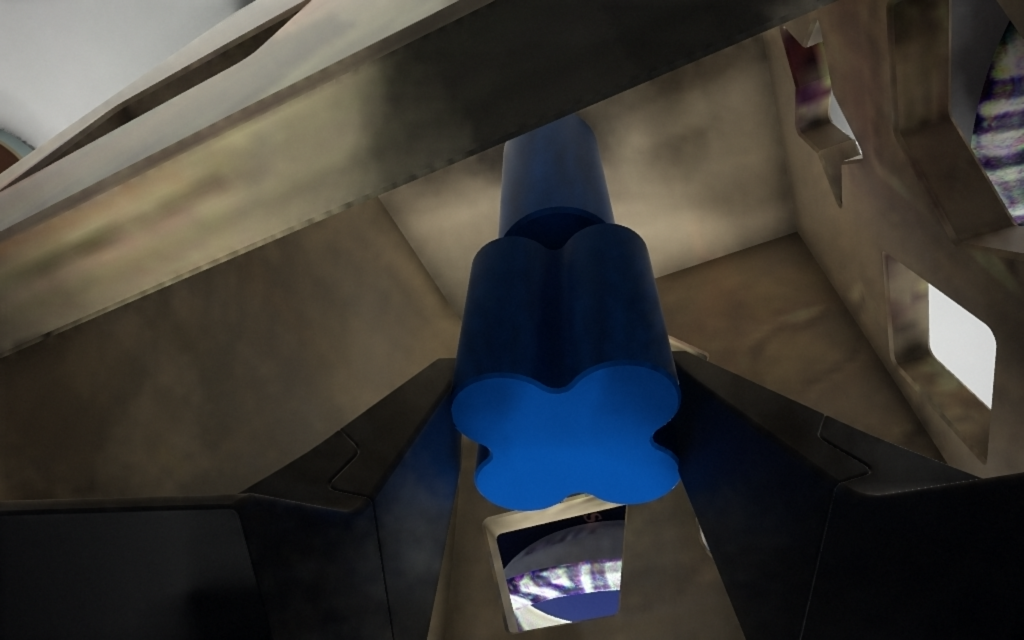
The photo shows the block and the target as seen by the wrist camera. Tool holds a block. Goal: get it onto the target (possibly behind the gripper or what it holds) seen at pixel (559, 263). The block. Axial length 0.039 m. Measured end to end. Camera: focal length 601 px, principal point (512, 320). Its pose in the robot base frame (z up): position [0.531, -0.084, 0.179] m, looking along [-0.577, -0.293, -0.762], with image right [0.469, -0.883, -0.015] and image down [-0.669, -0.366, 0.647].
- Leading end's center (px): (564, 300)
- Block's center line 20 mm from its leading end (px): (566, 365)
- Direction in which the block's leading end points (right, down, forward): [0.04, -0.64, 0.77]
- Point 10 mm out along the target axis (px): (561, 290)
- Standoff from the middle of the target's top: 13.2 mm
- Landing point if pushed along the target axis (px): (561, 265)
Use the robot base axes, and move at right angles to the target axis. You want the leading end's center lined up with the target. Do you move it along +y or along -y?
+y
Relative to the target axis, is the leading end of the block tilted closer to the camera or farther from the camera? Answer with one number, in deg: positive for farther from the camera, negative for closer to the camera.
1
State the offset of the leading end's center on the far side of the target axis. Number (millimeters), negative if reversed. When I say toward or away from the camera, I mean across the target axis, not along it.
0.5
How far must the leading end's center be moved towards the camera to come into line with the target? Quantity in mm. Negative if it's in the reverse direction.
0.5
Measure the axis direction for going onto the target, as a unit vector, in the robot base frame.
[0.00, 0.00, -1.00]
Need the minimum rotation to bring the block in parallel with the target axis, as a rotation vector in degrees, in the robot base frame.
[2, 0, 0]
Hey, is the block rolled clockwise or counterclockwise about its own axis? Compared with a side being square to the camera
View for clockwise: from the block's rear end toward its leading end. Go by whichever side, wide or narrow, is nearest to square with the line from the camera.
Counterclockwise
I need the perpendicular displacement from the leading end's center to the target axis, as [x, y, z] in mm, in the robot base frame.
[0.1, 0.7, 0.0]
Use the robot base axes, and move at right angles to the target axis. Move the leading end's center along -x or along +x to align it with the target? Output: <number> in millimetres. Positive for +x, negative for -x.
0.1
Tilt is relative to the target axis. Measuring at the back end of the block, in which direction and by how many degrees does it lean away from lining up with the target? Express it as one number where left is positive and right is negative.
+2°
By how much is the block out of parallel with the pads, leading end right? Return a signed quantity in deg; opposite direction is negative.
4
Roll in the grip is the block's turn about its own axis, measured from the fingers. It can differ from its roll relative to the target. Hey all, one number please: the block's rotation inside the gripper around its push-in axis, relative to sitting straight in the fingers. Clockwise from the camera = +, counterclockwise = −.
-9°
